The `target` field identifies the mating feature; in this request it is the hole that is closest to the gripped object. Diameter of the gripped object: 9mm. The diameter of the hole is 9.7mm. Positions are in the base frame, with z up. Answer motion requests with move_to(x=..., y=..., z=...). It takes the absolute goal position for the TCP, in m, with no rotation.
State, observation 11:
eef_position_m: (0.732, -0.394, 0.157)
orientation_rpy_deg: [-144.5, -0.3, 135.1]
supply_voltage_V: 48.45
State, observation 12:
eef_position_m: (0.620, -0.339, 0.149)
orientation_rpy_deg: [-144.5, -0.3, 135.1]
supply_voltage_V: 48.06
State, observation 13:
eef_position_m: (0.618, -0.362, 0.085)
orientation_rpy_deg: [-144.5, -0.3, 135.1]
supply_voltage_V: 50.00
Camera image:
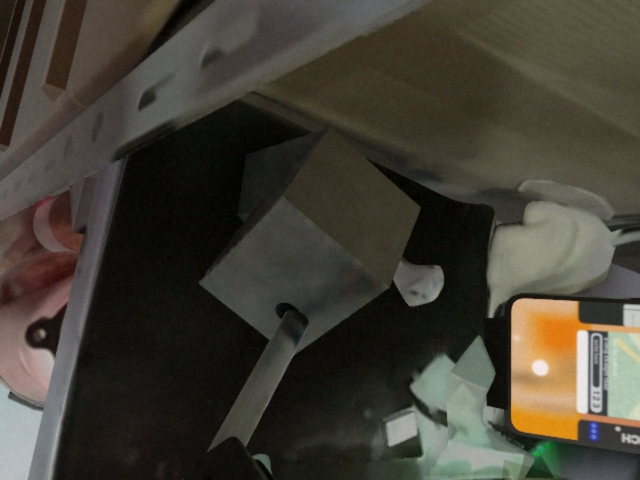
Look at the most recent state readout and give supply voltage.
50.00 V
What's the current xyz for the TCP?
(0.618, -0.362, 0.085)
